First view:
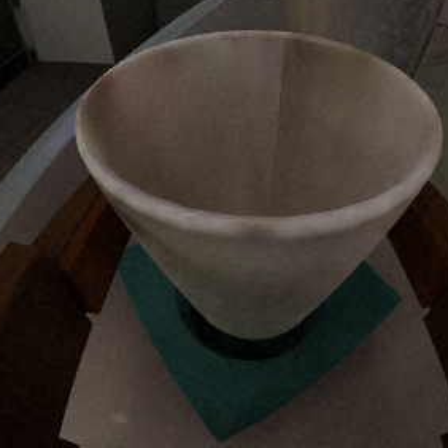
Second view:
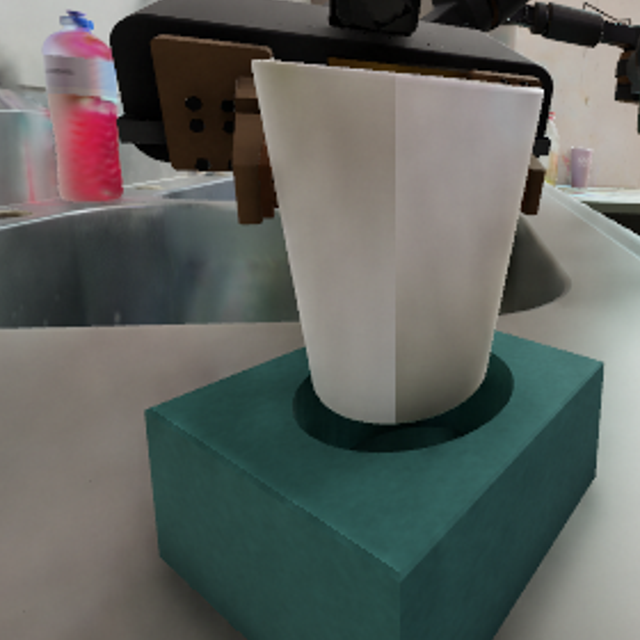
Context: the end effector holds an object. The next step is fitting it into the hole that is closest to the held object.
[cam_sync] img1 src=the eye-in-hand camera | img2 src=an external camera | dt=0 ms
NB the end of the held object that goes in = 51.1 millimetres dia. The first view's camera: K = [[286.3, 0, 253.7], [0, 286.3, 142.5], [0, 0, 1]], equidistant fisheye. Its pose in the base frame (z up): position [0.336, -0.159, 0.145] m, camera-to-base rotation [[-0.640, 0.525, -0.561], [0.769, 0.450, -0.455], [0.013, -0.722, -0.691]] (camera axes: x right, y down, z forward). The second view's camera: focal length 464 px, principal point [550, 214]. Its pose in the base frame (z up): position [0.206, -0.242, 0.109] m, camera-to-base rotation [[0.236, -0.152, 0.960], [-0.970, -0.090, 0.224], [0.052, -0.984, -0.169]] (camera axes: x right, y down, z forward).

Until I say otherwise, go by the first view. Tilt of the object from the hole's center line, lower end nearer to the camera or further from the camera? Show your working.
If it were straight, the object would be seen about 19° from end-on
It's seen about 25° from end-on
Its top leans 25 - 19 = 6° further from the camera, so its lower end points nearer to the camera
Answer: Nearer
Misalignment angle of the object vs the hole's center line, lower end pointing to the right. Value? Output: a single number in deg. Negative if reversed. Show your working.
Lower end at [254, 281]
50 mm back along its center line: [257, 185]
If it were straight, that would be at [257, 205]
The difference has a component of 0.7 px to the left
At about 4.67 px/mm, that's 0.7 / 4.67 = 0.1 mm
Its top leans asin(0.1 / 50) = 0° that way
Answer: 0
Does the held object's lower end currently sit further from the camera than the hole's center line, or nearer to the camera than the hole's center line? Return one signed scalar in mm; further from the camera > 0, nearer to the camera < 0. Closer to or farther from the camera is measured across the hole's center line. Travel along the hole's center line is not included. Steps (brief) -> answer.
The first view: lower end at [254, 281], hole at [250, 286]
The second view: lower end at [404, 368], hole at [410, 382]
Let g be the gap along the axis, d the offset away from the first view's camera, and s the offset to the right in the first view
s ≈ 1.6 mm
In the first view it looks 1.6 mm out along the axis: 0.3 g + 0.95 d - 0.02 s = 1.6
In the second view it looks 3.8 mm out along the axis: 0.87 g - 0.48 d - 0.07 s = 3.8
Solving: g = 4.6 mm, d = 0.3 mm
Answer: 0.3
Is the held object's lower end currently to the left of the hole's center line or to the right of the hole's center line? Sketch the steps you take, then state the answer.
Lower end at [254, 281], hole at [250, 286]
Gap along the axis ≈ 4.7 mm
Pushed straight in, it lands at [254, 285]
Its miss has a component of 4.2 px to the right
Scale that way ≈ 2.72 px/mm
Offset = 4.2 / 2.72 = 1.5 mm
Answer: Right
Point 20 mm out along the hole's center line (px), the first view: [250, 266]
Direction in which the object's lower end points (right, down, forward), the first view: [-0.01, 0.79, 0.61]
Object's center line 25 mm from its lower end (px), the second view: [406, 282]
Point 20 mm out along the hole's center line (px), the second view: [410, 313]
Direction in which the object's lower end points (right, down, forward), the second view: [-0.10, 0.96, 0.26]
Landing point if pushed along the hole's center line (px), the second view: [404, 384]
